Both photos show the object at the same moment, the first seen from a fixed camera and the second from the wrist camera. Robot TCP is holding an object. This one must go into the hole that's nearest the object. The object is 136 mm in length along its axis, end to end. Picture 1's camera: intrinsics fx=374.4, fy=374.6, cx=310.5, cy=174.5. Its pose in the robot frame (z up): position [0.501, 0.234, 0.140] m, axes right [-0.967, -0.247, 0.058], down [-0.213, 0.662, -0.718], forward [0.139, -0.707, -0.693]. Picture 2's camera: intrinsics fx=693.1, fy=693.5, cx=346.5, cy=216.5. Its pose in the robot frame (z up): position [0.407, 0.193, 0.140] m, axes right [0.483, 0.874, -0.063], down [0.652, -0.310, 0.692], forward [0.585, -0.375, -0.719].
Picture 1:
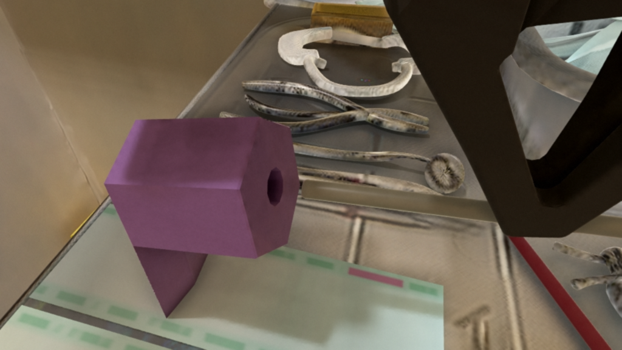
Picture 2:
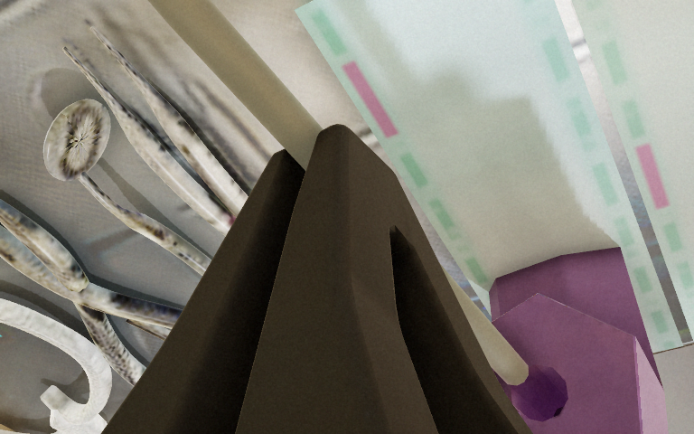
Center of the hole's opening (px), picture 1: [275, 186]
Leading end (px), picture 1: [302, 188]
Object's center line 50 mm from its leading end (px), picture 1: [489, 211]
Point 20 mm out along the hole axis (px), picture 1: [345, 189]
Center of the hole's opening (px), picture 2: [538, 392]
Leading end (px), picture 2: [516, 374]
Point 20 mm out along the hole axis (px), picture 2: [506, 361]
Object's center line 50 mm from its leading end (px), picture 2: [376, 218]
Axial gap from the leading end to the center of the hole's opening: 7 mm
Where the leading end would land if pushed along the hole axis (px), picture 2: [528, 384]
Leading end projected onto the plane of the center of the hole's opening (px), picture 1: [279, 187]
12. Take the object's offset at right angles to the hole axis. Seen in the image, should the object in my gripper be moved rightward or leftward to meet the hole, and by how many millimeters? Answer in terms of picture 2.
Rightward, 2 mm
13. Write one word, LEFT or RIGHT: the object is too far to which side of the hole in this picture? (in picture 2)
LEFT
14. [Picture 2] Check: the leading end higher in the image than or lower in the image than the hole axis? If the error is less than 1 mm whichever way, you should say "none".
Higher
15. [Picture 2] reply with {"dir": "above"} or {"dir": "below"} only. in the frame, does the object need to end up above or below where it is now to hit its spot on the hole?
{"dir": "below"}
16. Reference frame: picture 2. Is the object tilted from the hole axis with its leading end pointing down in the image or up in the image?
Down
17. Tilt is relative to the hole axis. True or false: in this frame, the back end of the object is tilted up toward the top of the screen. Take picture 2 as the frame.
True
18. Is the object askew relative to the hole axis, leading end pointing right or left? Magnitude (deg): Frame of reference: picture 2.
Right, 5°
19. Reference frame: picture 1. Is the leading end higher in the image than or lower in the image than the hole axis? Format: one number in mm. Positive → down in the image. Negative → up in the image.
0
